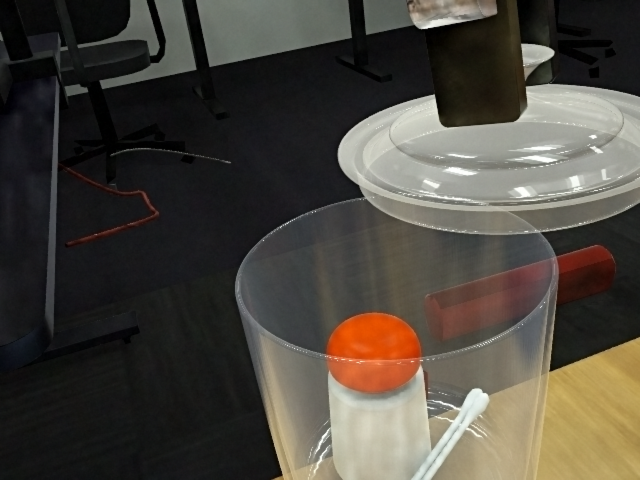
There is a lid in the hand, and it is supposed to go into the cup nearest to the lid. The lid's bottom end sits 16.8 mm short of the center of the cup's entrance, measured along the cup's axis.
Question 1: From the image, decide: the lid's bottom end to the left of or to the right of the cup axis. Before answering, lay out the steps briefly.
Leading end at (501, 168), cup at (390, 260)
Gap along the axis ≈ 16.8 mm
Pushed straight in, it lands at (500, 219)
Its miss has a component of 110.5 px to the right
Scale that way ≈ 3.47 px/mm
Offset = 110.5 / 3.47 = 31.8 mm
Final answer: right

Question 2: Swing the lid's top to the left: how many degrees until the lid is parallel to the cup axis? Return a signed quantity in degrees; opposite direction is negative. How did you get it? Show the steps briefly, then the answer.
Leading end at (501, 168)
10 mm back along its center line: (500, 135)
If it were straight, that would be at (501, 135)
The difference has a component of 0.7 px to the left
At about 3.64 px/mm, that's 0.7 / 3.64 = 0.2 mm
Its top leans asin(0.2 / 10) = 1° that way, so its leading end points to the right
Final answer: -1

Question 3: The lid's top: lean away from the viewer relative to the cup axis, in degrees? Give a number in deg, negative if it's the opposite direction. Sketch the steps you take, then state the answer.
If it were straight, the lid would be seen about 67° from end-on
It's seen about 67° from end-on
Its top leans 67 - 67 = 0°
Final answer: 0

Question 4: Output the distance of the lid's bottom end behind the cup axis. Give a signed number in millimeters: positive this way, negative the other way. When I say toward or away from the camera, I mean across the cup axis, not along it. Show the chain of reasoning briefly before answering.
Leading end at (501, 168), cup at (390, 260)
Gap along the axis ≈ 16.8 mm
Pushed straight in, it lands at (500, 219)
Its miss has a component of 38.3 px away from the viewer
Scale that way ≈ 1.66 px/mm
Offset = 38.3 / 1.66 = 23.1 mm
Final answer: 23.1

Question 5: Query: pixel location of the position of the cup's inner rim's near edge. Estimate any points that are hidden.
(379, 360)

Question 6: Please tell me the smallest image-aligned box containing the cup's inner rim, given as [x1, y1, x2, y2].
[242, 195, 552, 358]
